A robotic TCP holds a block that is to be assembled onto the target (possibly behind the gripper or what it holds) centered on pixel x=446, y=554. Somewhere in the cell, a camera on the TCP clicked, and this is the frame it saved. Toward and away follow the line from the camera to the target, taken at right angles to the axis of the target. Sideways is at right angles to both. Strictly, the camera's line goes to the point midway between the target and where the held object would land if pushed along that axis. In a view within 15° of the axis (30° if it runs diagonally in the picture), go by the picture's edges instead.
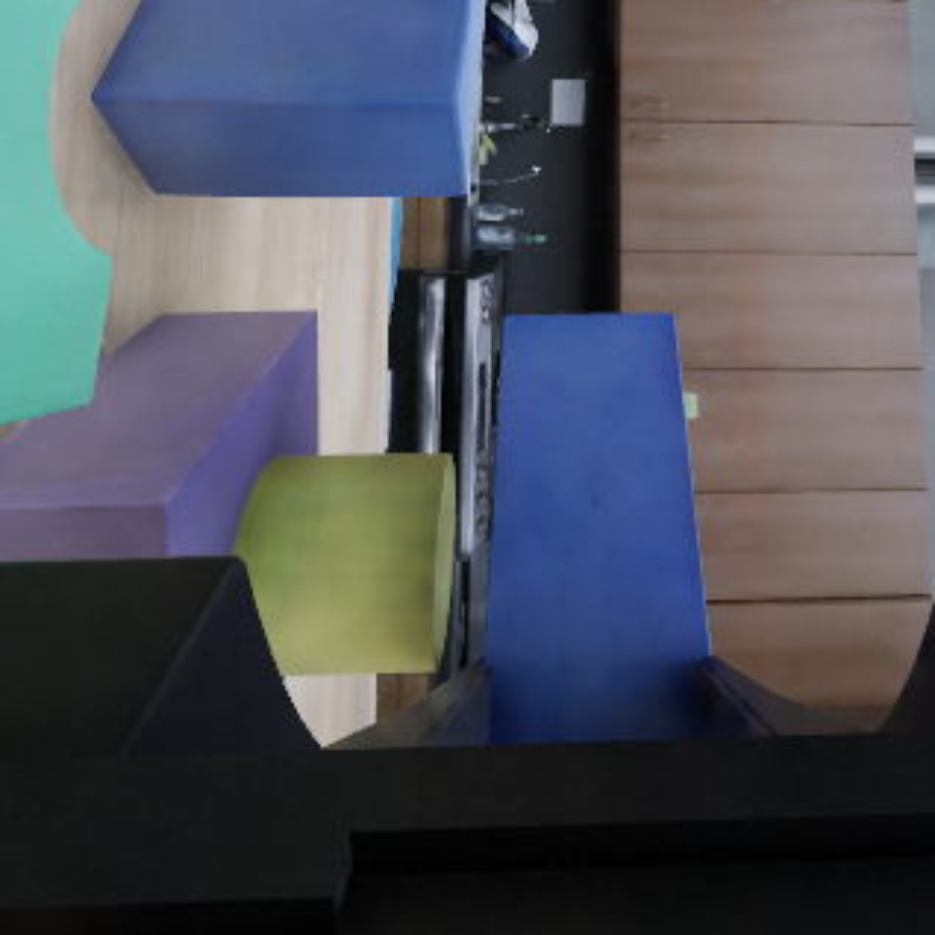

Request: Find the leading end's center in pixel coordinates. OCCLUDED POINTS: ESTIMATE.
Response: (507, 561)
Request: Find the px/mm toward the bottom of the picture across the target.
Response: 5.7
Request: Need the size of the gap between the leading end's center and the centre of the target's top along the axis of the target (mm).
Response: 13
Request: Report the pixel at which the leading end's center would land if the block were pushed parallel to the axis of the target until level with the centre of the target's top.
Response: (447, 563)
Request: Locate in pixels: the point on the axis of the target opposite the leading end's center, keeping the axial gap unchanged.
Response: (507, 553)
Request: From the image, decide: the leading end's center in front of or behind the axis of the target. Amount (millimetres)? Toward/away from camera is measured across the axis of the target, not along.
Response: Can't tell exactly from this view: probably between 15 mm in front and 10 mm behind. A closer look or another angle would help.
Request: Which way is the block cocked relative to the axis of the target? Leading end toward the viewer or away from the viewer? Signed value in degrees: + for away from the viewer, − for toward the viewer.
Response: 3
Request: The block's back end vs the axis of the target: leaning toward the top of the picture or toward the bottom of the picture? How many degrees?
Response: 0 degrees
